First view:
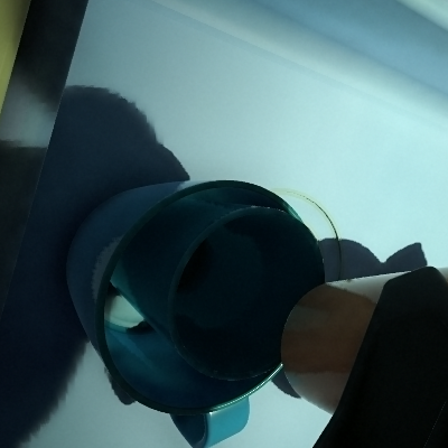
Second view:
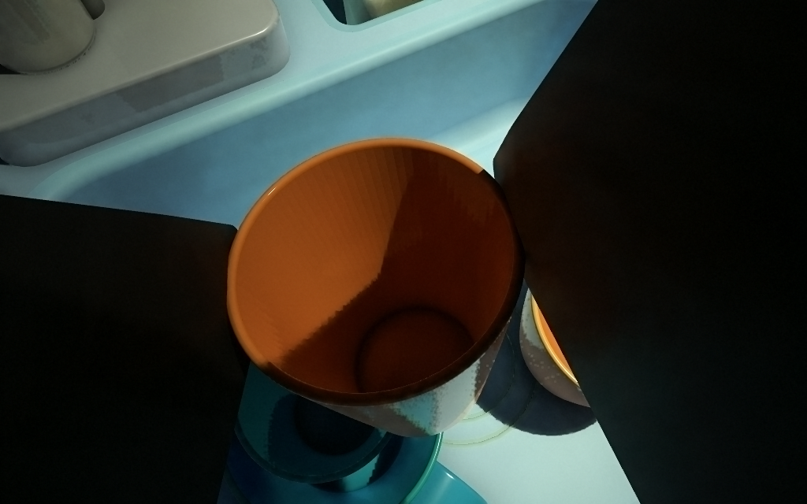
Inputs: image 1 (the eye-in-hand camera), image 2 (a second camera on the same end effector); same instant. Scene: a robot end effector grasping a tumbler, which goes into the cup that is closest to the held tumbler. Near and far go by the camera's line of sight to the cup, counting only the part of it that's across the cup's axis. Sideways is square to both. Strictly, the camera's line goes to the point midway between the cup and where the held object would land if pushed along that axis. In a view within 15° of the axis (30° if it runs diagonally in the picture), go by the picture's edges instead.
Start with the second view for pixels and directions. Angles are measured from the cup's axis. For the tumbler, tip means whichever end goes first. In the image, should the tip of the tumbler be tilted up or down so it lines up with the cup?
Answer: up

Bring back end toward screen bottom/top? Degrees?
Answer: Toward screen bottom, 7°

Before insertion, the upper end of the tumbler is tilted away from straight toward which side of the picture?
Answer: Left

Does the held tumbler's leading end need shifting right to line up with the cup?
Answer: no

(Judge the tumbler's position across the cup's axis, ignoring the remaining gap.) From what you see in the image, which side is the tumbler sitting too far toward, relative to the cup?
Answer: The right

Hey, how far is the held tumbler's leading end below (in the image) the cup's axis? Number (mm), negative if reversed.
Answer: -3.4

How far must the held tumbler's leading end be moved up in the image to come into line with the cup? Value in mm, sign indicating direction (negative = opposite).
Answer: -3.4
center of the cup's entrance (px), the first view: (254, 294)
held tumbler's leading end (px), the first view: (332, 342)
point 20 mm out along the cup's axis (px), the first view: (305, 318)
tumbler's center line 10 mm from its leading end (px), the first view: (356, 347)
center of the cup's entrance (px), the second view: (317, 386)
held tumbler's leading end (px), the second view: (417, 367)
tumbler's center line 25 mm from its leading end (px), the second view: (400, 326)
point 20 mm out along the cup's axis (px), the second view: (305, 371)
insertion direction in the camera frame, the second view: [-0.04, 0.40, 0.91]
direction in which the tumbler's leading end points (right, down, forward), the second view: [0.15, 0.50, 0.85]
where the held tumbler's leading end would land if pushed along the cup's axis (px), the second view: (415, 372)
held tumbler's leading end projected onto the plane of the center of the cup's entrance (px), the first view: (317, 335)

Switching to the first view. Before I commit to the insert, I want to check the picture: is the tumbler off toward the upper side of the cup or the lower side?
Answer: It's off toward the lower side in the picture.

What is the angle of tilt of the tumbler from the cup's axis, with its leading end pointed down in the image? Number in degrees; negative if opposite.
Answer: 9

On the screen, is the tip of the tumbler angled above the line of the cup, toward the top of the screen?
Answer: No
